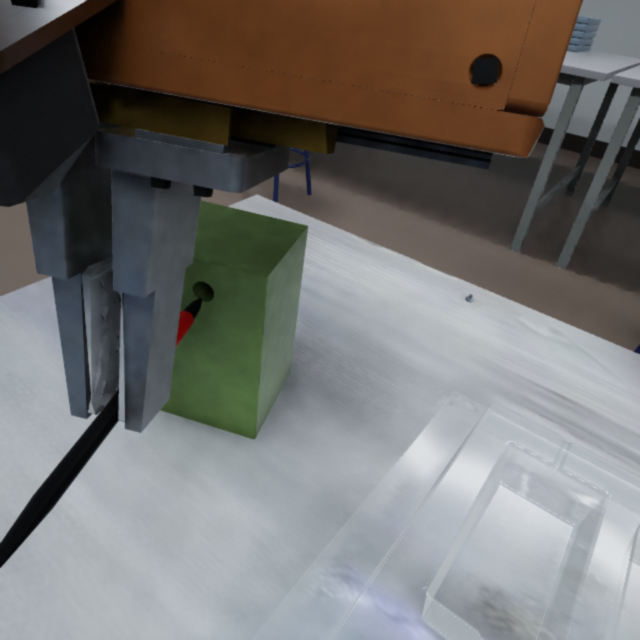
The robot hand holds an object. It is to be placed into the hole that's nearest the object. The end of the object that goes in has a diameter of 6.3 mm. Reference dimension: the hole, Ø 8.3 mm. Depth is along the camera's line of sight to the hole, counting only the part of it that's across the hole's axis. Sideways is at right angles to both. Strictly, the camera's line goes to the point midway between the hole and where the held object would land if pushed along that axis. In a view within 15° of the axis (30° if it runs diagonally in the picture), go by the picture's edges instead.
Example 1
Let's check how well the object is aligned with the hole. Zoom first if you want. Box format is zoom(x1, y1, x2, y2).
zoom(150, 250, 250, 350)
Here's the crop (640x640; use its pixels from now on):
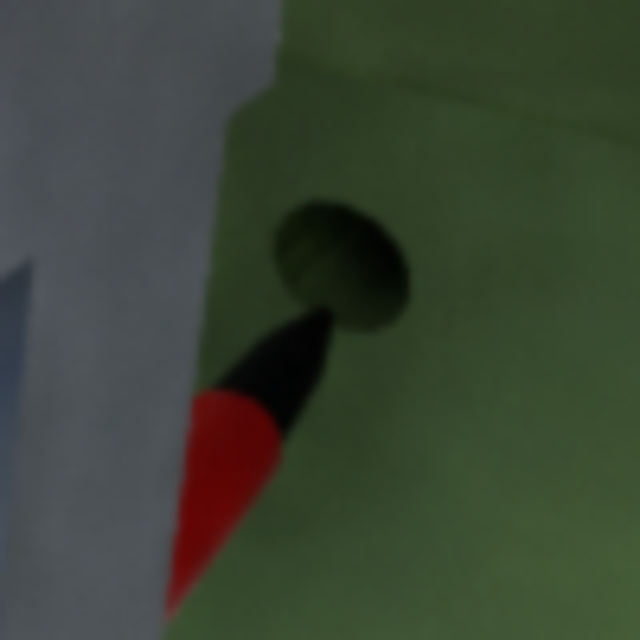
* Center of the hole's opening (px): [341, 267]
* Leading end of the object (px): [325, 315]
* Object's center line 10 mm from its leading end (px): [250, 410]
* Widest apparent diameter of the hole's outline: 152 px
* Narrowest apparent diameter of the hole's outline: 113 px
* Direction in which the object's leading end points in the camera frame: [0.20, -0.54, 0.82]
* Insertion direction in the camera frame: [0.27, -0.52, 0.81]
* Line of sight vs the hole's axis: 41°
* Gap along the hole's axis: 1.6 mm
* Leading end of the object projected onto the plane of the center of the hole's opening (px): [339, 300]
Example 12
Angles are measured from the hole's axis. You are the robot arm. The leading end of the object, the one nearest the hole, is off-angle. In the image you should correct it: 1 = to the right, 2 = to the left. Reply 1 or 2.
1
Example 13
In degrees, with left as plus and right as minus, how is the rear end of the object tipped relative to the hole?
-4°
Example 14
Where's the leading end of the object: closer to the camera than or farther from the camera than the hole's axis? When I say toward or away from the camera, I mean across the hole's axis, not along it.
Farther
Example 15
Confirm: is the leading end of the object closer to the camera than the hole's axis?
No
